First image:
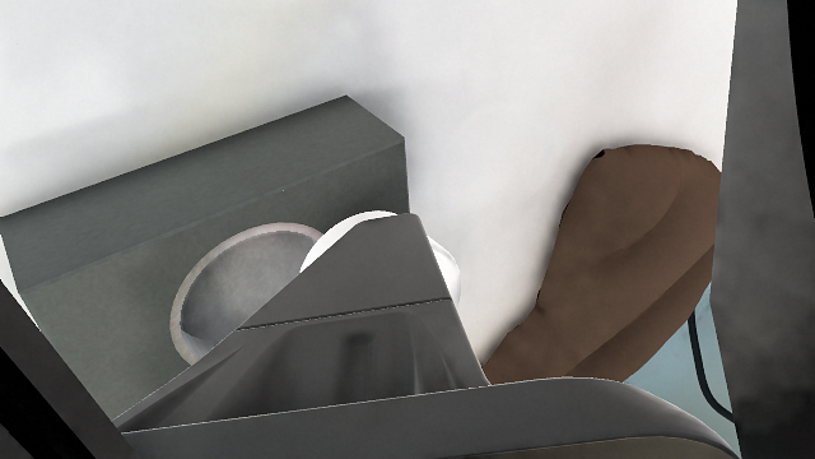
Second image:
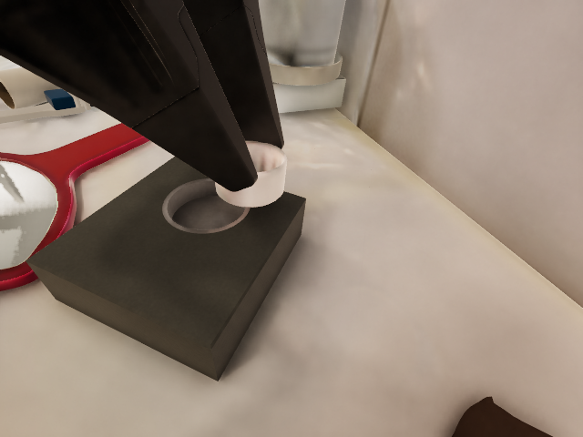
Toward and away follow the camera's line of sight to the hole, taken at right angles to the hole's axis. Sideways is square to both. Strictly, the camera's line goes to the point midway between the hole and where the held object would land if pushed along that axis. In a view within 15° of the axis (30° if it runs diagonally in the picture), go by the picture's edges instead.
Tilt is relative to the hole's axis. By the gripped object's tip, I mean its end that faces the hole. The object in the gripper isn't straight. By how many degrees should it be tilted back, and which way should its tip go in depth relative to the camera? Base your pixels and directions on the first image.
5°, tip toward the camera
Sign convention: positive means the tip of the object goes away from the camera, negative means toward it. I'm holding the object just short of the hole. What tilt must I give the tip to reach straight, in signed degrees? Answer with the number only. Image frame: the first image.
-5
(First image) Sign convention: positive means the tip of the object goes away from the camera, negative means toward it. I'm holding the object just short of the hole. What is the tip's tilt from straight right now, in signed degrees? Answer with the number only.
5
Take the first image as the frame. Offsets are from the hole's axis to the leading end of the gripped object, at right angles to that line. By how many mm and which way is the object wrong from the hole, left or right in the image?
19 mm right
